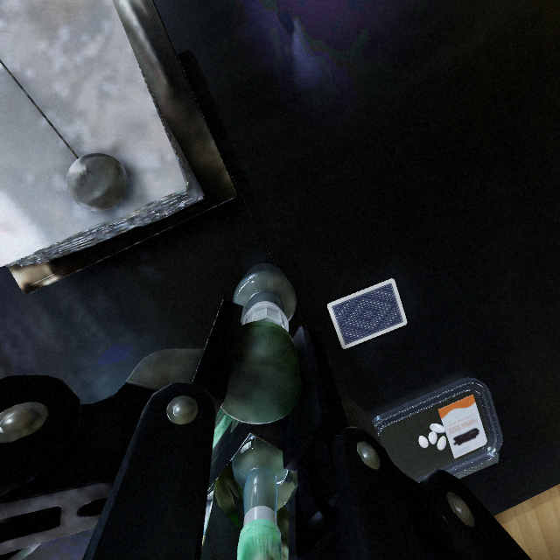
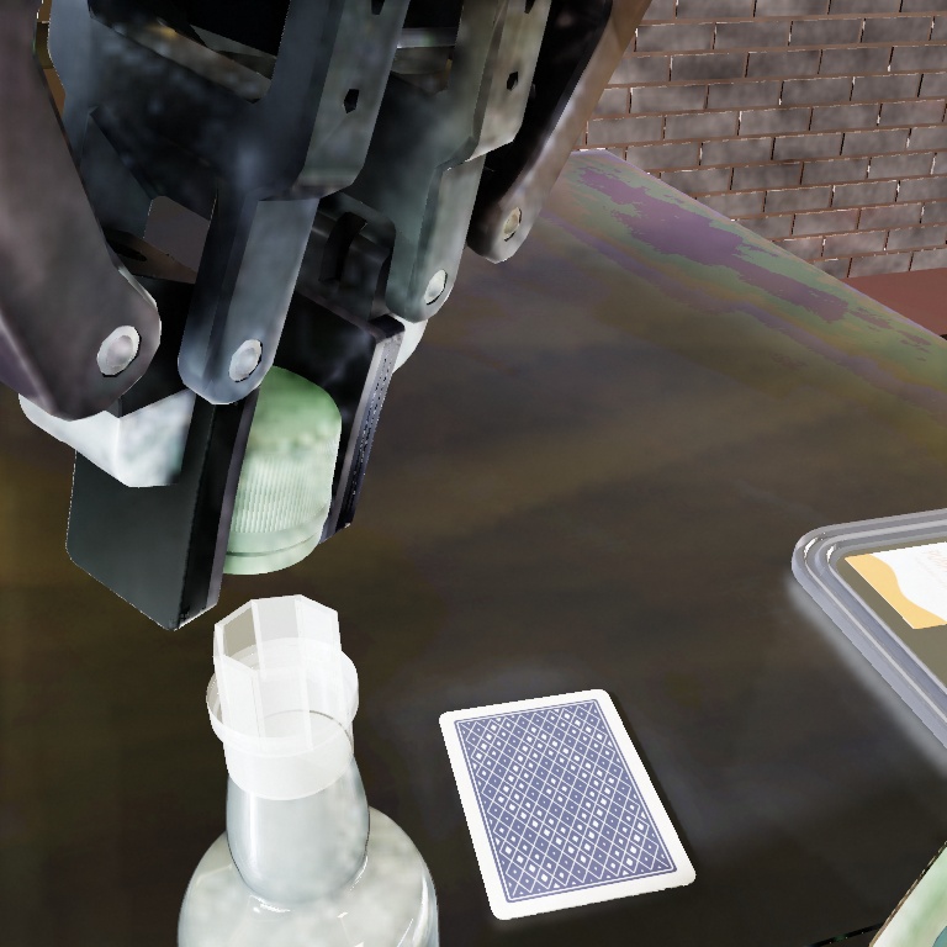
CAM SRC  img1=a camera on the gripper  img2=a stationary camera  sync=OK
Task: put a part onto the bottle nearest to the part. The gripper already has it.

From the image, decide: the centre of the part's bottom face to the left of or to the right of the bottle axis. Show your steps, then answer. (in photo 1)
Leading end at [260, 349], bottle at [265, 335]
Gap along the axis ≈ 21.9 mm
Pushed straight on, it lands at [261, 328]
Its miss has a component of 4.1 px left
Scale that way ≈ 2.15 px/mm
Offset = 4.1 / 2.15 = 1.9 mm
Answer: Left
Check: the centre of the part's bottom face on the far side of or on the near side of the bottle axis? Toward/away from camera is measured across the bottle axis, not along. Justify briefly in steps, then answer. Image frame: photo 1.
Photo 1: leading end at [260, 349], bottle at [265, 335]
Photo 2: leading end at [235, 520], bottle at [276, 633]
Let g be the gap along the axis, d the offset away from photo 1's camera, and s the offset to the right in photo 1
s ≈ -1.9 mm
In photo 1 it looks 4.9 mm out along the axis: 0.37 g + 0.93 d + 0.02 s = 4.9
In photo 2 it looks 17.0 mm out along the axis: 0.79 g - 0.24 d + 0.56 s = 17.0
Solving: g = 21.8 mm, d = -3.4 mm
Answer: Near side
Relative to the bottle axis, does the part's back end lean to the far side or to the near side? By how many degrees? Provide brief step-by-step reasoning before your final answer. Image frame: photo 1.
Leading end at [260, 349]
20 mm back along its center line: [258, 394]
If it were straight, that would be at [259, 381]
The difference has a component of 14.6 px to the far side
At about 3.27 px/mm, that's 14.6 / 3.27 = 4.5 mm
Its back end leans asin(4.5 / 20) = 13° that way, so its leading end points to the near side
Answer: Far side, 13 deg
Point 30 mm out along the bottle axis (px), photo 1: [265, 370]
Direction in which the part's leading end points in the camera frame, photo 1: [-0.05, -0.36, 0.93]
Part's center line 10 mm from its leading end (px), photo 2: [243, 463]
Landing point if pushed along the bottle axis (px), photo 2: [251, 638]
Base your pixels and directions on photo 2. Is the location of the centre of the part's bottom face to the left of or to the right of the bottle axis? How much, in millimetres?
Left, 3.9 mm
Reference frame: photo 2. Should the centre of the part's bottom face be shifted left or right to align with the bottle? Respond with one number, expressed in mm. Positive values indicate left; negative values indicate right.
-3.9
